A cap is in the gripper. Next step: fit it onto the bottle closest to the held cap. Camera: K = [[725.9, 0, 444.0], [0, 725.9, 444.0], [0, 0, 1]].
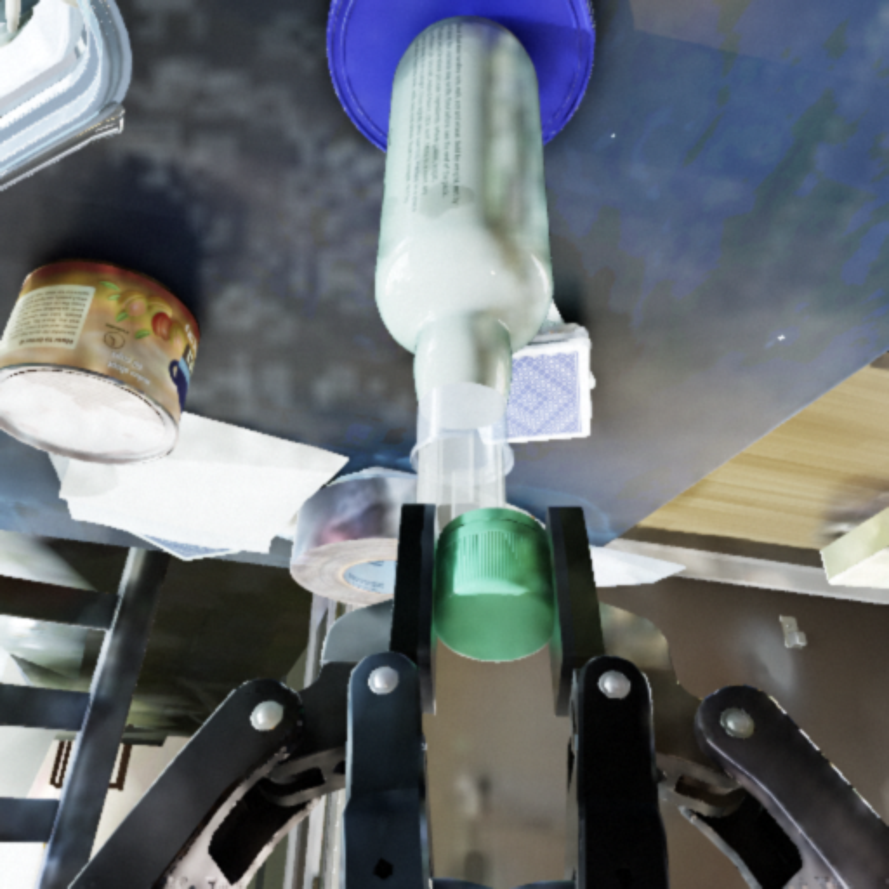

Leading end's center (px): [493, 548]
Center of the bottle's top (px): [461, 519]
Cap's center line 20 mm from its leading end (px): [495, 622]
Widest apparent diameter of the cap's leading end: 114 px
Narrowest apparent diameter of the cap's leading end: 79 px
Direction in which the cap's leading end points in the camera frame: [0.03, -0.62, 0.78]
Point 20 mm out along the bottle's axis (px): [461, 606]
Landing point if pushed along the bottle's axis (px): [492, 518]
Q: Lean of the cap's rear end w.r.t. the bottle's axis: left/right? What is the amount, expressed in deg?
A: 0 degrees
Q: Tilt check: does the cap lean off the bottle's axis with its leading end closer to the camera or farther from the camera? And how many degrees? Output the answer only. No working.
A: Farther, 22 degrees
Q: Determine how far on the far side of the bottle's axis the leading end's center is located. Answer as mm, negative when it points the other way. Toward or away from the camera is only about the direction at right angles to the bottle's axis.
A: -0.8
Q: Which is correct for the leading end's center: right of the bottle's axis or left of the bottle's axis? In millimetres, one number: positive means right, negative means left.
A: 7.0
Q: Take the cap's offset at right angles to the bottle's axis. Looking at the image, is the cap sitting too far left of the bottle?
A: No
